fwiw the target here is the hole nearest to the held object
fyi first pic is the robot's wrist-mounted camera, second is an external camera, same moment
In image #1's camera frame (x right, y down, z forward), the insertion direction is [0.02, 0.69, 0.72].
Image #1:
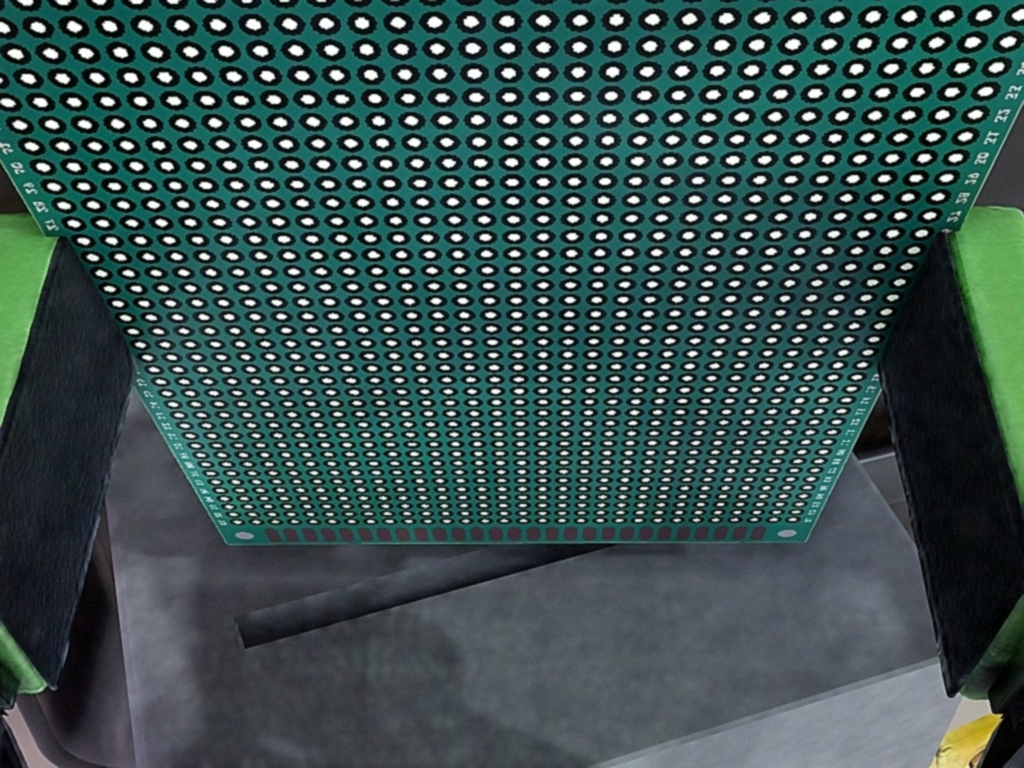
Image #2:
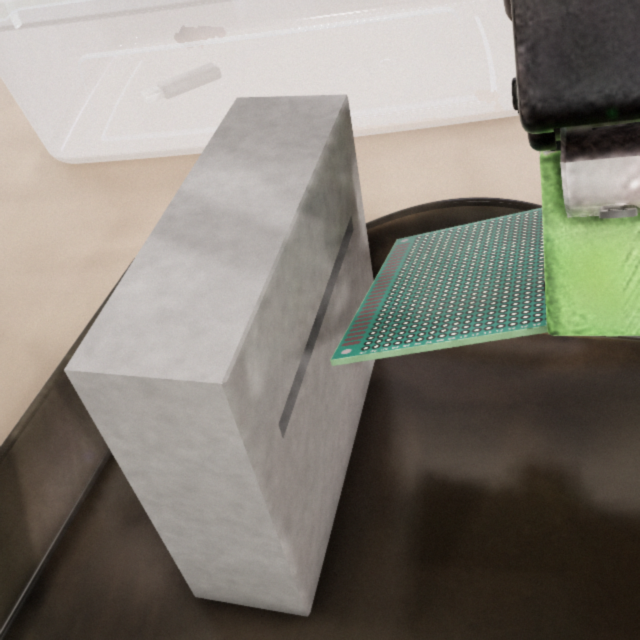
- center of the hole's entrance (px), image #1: x=515, y=556
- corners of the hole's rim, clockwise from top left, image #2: x=351, y=214, x=353, y=229, x=282, y=439, x=278, y=424
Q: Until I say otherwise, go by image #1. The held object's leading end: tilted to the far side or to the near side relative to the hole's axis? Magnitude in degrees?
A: 14 degrees to the far side
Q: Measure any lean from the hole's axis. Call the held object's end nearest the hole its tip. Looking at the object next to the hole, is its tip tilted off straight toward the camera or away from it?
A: Its tip is tilted off away from the camera.
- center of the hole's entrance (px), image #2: x=321, y=312
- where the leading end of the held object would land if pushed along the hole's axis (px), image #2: x=319, y=289
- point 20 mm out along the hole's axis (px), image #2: x=391, y=316
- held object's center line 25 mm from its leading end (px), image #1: x=511, y=459
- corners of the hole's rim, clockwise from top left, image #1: x=233, y=616, x=762, y=472, x=778, y=499, x=240, y=650
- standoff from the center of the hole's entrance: 14.3 mm
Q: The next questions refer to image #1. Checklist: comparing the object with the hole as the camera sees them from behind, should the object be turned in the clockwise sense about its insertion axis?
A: No
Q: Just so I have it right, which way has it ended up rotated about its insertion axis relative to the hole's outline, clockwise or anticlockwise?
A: Clockwise
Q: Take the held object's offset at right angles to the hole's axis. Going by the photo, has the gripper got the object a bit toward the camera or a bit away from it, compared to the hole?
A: A bit toward the camera, 7.3 mm.
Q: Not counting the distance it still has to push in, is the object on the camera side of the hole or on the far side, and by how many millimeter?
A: On the camera side, 7.3 mm.
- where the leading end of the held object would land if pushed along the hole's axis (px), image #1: x=517, y=596
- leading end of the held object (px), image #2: x=369, y=292
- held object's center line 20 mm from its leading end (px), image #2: x=440, y=278
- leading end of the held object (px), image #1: x=515, y=538
